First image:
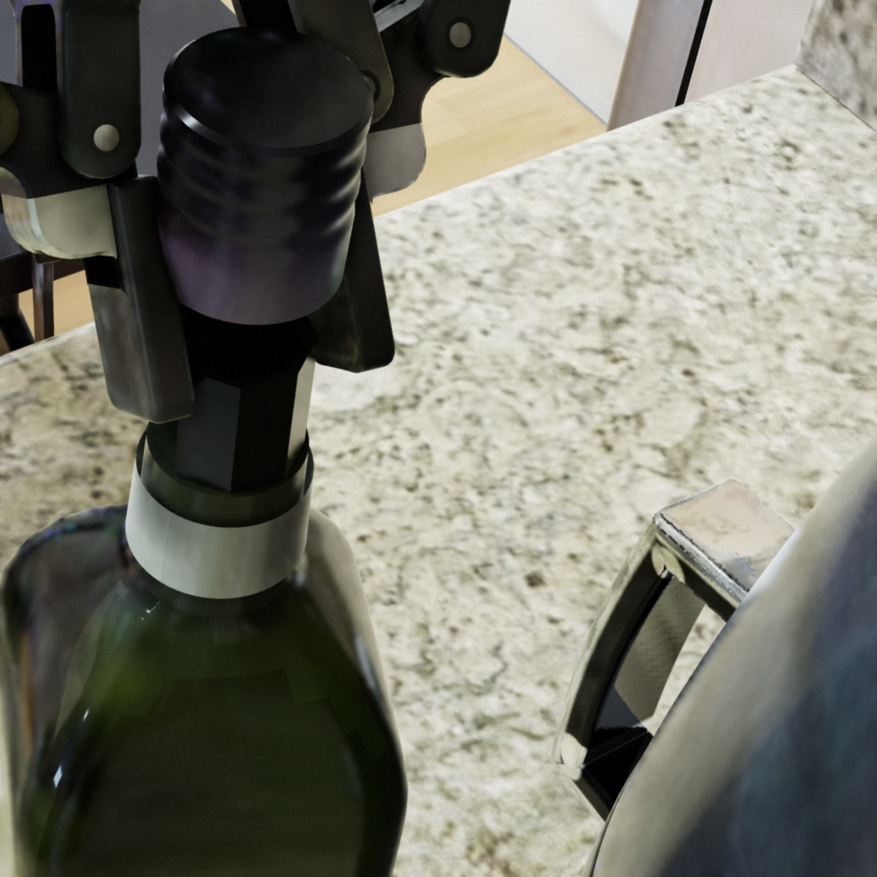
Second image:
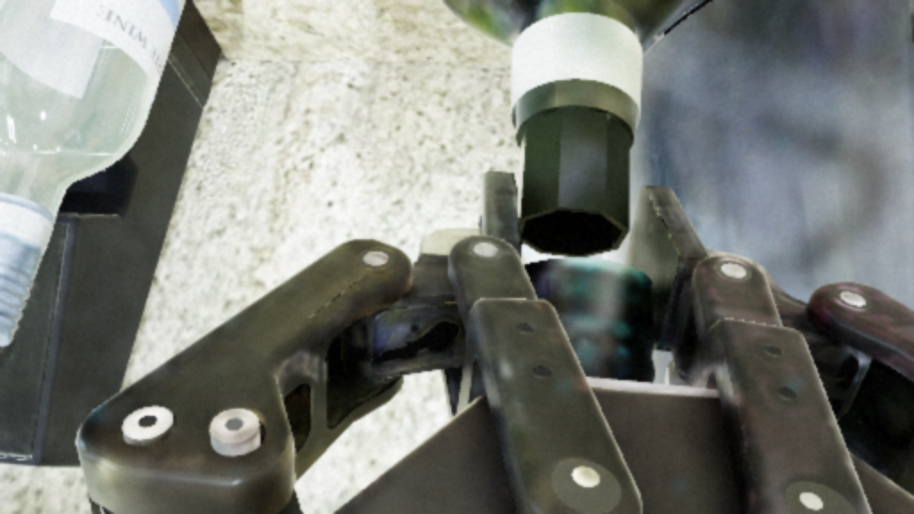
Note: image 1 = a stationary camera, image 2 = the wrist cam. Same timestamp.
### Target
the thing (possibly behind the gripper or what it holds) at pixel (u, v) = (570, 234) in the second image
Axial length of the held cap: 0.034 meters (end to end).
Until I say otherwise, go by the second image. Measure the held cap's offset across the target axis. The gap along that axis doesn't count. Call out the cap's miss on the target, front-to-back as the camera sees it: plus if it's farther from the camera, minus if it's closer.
-2 mm
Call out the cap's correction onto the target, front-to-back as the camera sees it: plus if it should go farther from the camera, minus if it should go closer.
+2 mm
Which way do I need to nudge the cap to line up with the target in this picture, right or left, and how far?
Left, 2 mm
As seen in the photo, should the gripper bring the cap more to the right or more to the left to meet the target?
It should bring it more to the left.
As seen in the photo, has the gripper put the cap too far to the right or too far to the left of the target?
It has put it too far to the right.
